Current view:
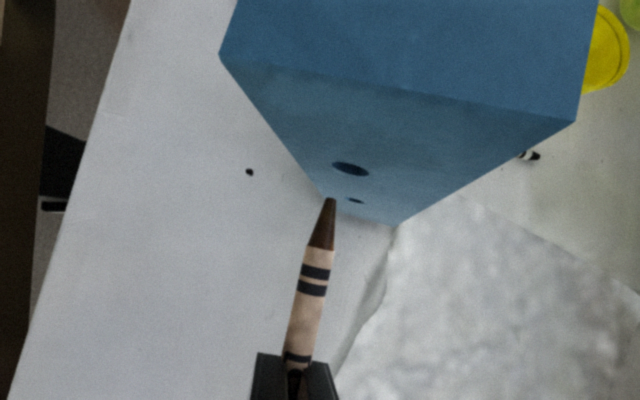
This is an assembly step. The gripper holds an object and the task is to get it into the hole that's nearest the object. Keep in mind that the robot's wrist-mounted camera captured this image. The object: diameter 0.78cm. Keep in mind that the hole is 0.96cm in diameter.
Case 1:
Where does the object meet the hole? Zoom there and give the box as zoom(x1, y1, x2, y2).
zoom(240, 120, 430, 310)
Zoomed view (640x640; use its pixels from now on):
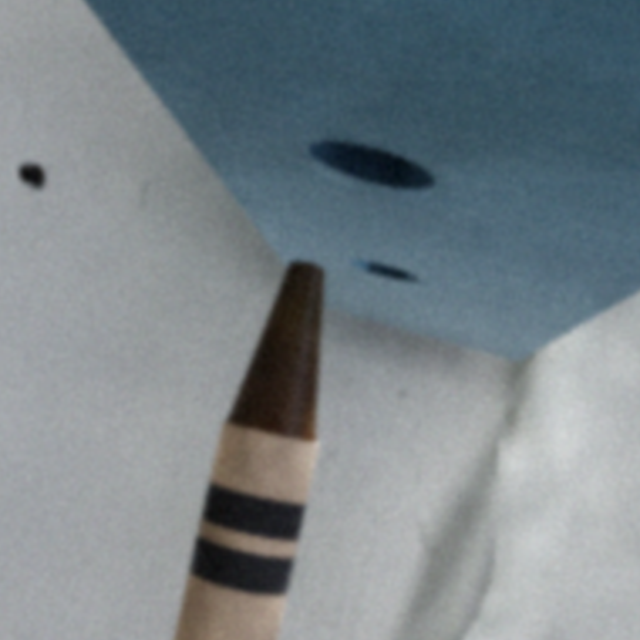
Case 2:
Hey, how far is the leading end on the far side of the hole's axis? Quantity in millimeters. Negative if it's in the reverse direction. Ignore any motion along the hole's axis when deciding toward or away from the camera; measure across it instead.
8.1
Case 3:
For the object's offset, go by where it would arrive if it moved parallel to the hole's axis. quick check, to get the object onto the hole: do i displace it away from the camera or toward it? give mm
toward the camera, 8.1 mm
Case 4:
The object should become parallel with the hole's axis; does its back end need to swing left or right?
left
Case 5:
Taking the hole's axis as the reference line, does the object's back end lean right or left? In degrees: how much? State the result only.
right, 4°
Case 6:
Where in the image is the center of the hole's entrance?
(370, 166)
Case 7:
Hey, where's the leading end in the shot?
(307, 263)
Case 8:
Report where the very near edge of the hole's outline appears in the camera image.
(377, 149)
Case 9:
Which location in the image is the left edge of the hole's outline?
(307, 147)
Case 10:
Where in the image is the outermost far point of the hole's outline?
(365, 180)
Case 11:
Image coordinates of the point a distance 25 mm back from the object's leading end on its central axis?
(239, 577)
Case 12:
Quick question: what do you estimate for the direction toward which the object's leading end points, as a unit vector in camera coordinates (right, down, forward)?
[0.22, -0.97, 0.13]
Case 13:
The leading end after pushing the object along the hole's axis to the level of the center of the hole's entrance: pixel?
(332, 181)
